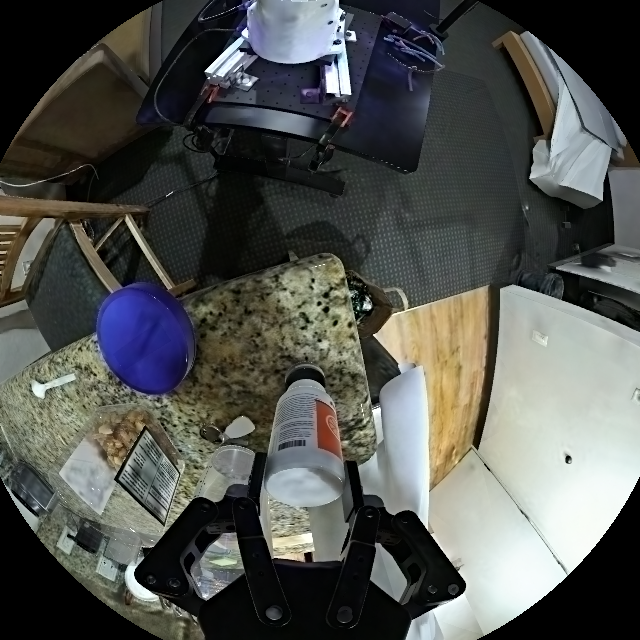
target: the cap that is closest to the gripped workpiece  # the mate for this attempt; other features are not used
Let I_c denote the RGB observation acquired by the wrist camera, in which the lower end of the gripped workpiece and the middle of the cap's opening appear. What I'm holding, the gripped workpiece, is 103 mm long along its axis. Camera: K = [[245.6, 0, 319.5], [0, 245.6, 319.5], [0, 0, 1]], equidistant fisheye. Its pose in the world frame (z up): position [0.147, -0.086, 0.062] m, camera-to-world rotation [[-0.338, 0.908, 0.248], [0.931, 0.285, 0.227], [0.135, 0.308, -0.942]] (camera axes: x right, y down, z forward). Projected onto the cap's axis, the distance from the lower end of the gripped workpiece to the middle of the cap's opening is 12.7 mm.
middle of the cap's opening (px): (305, 385)
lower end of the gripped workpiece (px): (306, 395)
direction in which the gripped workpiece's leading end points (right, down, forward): [-0.03, -0.30, 0.95]
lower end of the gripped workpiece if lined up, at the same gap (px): (306, 392)
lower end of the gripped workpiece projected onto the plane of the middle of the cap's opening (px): (305, 388)
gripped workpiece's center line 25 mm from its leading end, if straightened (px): (308, 412)
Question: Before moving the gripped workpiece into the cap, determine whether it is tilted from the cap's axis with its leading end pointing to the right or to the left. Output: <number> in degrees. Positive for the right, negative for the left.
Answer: 6
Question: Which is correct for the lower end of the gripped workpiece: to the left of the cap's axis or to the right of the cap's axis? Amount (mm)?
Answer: 0.9 mm left
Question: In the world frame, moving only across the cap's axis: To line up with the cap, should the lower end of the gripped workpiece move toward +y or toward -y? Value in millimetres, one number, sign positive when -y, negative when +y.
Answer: 0.5
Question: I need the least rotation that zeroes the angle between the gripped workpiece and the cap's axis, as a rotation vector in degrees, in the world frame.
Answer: [-6, -1, 0]
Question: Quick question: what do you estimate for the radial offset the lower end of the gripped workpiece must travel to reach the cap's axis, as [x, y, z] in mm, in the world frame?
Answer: [-3.2, -0.5, 0.0]
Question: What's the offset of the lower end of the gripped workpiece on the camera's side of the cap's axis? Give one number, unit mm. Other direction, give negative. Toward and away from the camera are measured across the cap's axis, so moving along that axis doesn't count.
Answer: -3.1
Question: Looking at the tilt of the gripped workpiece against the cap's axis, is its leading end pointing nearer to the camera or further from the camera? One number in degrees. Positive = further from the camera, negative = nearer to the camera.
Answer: 1
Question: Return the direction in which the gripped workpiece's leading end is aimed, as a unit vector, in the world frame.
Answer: [-0.02, 0.10, -0.99]
